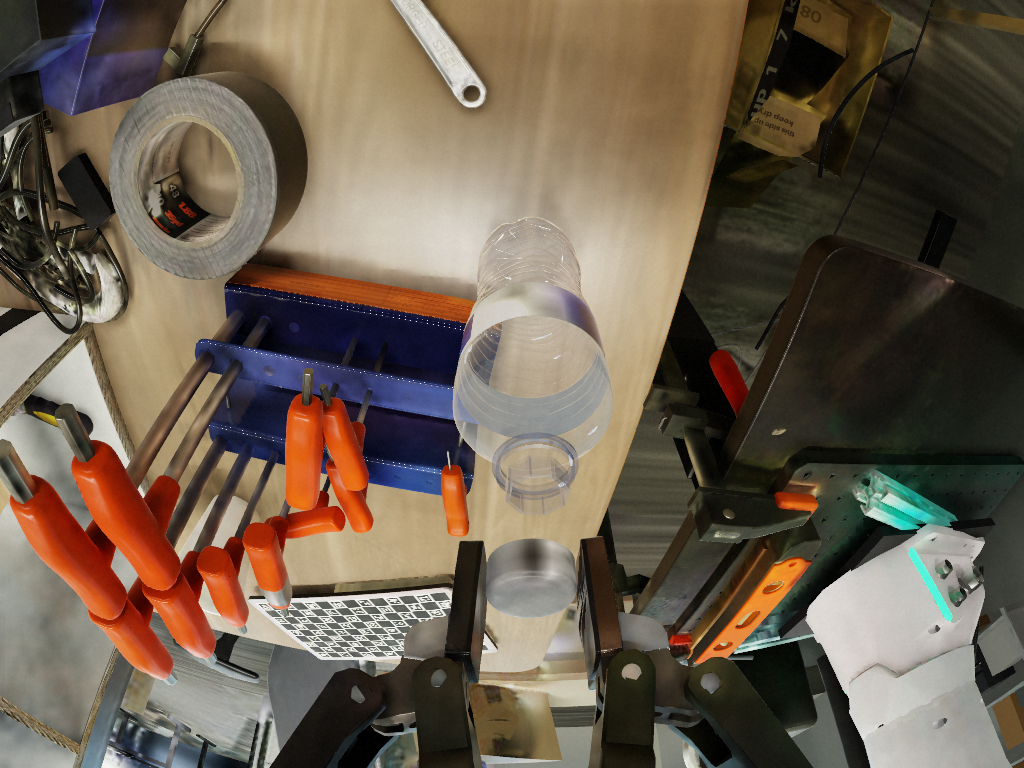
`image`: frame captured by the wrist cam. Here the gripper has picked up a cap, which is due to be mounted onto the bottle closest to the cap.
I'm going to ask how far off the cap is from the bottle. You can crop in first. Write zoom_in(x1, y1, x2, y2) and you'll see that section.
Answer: zoom_in(430, 440, 640, 650)
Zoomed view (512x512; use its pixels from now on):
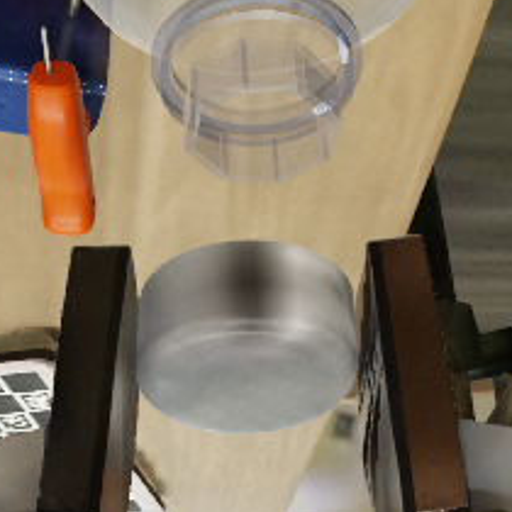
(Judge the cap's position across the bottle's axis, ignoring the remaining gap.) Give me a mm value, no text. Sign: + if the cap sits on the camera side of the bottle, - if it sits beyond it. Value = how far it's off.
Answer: -2.0
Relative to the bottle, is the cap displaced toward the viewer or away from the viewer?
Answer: Away from the viewer
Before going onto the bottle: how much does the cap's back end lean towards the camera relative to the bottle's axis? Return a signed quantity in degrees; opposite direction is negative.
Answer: 1.3
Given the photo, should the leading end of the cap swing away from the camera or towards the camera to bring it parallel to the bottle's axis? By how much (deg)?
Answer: towards, 1.3°
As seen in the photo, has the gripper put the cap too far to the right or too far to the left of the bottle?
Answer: It has put it too far to the left.
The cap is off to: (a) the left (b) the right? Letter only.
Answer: a
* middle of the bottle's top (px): (262, 135)
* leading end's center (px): (246, 305)
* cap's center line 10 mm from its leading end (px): (247, 374)
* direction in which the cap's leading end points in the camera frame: [0.01, -0.58, 0.82]
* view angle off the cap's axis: 55.9°
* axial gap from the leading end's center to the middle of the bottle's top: 25.9 mm
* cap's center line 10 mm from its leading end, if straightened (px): (249, 375)
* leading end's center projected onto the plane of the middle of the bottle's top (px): (240, 146)
